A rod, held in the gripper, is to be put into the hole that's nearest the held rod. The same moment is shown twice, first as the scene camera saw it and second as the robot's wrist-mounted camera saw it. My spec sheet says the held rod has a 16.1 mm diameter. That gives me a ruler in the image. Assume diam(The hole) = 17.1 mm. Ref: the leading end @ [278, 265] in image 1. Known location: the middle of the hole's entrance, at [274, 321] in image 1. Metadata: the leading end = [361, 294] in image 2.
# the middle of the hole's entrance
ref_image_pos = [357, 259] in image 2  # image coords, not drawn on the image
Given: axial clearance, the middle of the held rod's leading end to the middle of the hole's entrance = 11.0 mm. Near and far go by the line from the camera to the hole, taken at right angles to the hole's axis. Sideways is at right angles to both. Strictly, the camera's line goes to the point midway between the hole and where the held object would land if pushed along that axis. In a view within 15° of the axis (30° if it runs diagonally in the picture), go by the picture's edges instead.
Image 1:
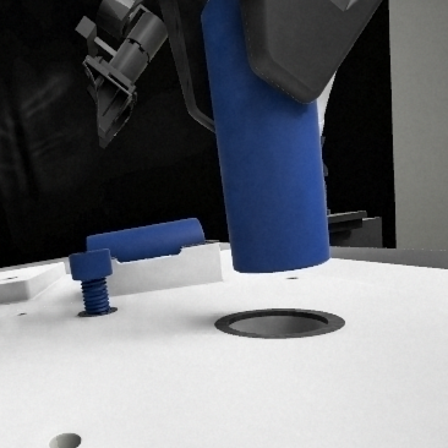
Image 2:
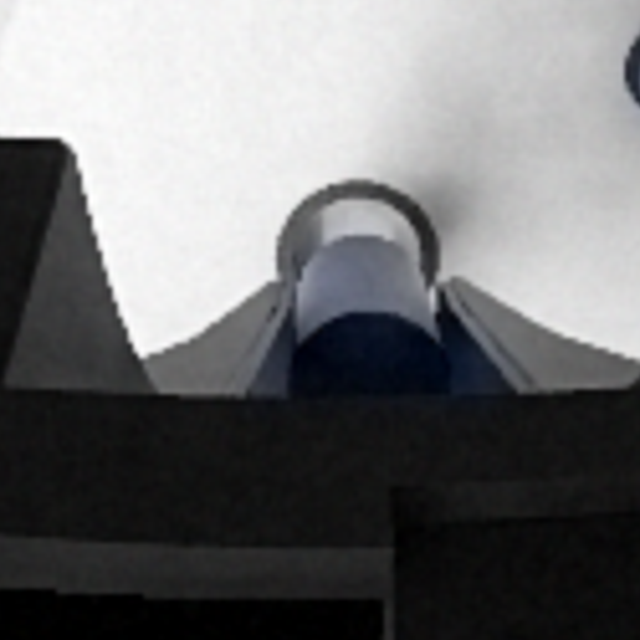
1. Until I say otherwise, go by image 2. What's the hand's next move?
Shift the rod 2.4 mm toward the top of the picture. Then push it straight in.
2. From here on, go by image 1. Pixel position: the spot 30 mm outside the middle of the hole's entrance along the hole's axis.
[261, 168]
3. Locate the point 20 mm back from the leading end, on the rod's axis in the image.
[267, 162]
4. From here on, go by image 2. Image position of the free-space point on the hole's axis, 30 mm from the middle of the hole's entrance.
[361, 310]
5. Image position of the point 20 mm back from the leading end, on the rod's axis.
[364, 326]
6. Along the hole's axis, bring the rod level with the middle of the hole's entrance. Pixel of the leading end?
[360, 276]
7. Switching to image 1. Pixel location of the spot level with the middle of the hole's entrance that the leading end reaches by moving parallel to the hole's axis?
[283, 318]
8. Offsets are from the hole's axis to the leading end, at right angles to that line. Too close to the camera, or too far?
Too far.
